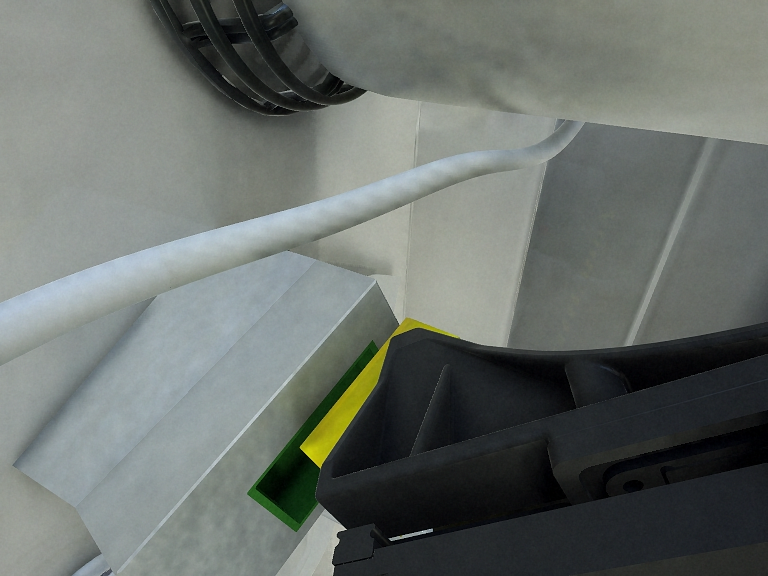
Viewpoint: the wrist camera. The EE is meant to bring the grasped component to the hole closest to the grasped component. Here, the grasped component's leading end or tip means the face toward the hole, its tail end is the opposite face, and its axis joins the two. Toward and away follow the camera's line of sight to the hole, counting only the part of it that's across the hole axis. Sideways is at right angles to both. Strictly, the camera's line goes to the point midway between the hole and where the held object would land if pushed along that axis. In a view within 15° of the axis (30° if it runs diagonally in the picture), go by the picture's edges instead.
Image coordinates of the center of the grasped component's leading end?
(377, 403)
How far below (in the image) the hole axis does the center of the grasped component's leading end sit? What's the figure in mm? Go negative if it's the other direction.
-18
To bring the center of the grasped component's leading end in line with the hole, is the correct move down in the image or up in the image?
Down
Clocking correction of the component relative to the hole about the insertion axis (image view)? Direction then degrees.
CW 2 deg
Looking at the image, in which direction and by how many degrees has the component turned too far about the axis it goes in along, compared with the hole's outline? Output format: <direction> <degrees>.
counterclockwise 2
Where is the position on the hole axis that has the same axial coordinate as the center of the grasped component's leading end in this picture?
(356, 449)
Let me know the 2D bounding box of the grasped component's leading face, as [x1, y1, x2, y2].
[297, 317, 444, 492]
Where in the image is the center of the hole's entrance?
(335, 435)
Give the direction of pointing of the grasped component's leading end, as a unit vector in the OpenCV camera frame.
[-0.56, -0.11, 0.82]
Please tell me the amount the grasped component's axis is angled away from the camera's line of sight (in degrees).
39
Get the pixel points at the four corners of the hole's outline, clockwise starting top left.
(369, 347), (398, 394), (299, 524), (253, 487)
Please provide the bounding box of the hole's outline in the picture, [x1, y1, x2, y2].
[253, 347, 398, 524]
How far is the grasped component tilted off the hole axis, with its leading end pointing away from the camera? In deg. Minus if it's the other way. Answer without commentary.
+15
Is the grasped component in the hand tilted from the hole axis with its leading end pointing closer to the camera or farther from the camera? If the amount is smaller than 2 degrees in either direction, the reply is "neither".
Farther
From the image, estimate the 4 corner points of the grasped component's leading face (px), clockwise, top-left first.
(405, 317), (444, 366), (348, 492), (297, 447)
